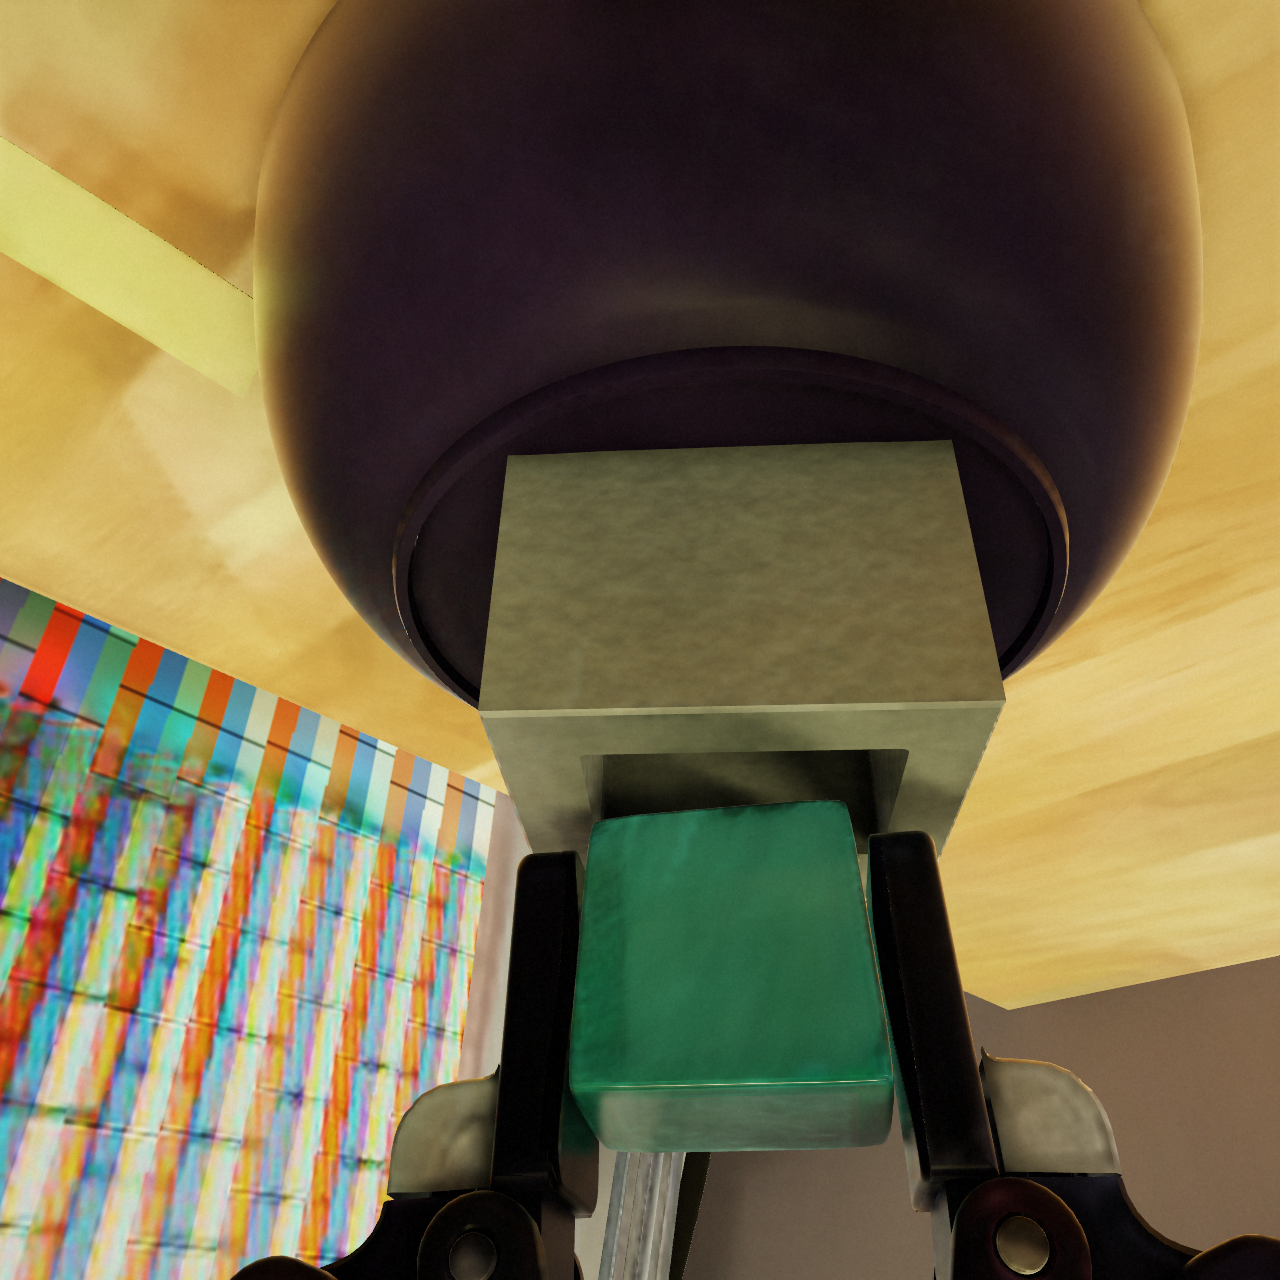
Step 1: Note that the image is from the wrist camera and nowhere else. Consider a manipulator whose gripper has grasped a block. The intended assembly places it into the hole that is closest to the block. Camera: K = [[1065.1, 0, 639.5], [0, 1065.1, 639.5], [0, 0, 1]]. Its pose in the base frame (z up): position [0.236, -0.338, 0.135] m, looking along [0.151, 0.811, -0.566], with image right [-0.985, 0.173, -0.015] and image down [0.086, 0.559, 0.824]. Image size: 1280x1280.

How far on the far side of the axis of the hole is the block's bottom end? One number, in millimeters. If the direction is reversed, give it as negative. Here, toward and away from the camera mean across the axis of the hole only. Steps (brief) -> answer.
Leading end at (727, 853), hole at (741, 808)
Gap along the axis ≈ 4.0 mm
Pushed straight in, it lands at (726, 825)
Its miss has a component of 16.4 px to the far side
Scale that way ≈ 3.26 px/mm
Offset = 16.4 / 3.26 = 5.0 mm
Final answer: 5.0

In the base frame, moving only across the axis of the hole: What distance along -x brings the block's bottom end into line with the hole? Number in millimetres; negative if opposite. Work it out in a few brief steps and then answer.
Move right ≈ 2.0 mm, along [-1.00, 0.09, 0.00]
Move to the far side ≈ -5.0 mm, along [0.09, 1.00, 0.00]
x: 2.0 × -1.0 + -5.0 × 0.09 = -2.4 mm
Final answer: 2.4

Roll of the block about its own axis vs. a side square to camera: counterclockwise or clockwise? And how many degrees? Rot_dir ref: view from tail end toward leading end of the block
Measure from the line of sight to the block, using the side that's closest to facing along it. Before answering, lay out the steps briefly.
Across its leading end, its midline runs from (604, 860) to (854, 846)
Square to the camera, that would run from (603, 856) to (854, 851)
So it's rolled about 5° counterclockwise
Final answer: 5° counterclockwise

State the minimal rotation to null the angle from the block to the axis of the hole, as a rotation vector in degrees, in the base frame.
[-6, 1, 0]

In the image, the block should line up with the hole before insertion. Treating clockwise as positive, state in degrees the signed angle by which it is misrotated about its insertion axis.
-6°

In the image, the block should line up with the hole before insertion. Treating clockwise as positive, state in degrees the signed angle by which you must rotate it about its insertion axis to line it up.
+6°

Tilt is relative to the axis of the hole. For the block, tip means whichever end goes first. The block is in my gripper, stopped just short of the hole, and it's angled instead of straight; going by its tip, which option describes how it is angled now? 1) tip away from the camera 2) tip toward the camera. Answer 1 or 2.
1

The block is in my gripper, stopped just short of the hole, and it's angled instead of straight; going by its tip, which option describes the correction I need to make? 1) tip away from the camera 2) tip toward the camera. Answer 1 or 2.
2

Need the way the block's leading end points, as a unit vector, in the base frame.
[0.01, 0.11, -0.99]

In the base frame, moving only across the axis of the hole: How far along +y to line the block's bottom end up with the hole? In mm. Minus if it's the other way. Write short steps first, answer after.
Move right ≈ 2.0 mm, along [-1.00, 0.09, 0.00]
Move to the far side ≈ -5.0 mm, along [0.09, 1.00, 0.00]
y: 2.0 × 0.09 + -5.0 × 1.0 = -4.8 mm
Final answer: -4.8

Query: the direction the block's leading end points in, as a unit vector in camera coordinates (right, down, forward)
[0.02, -0.76, 0.65]
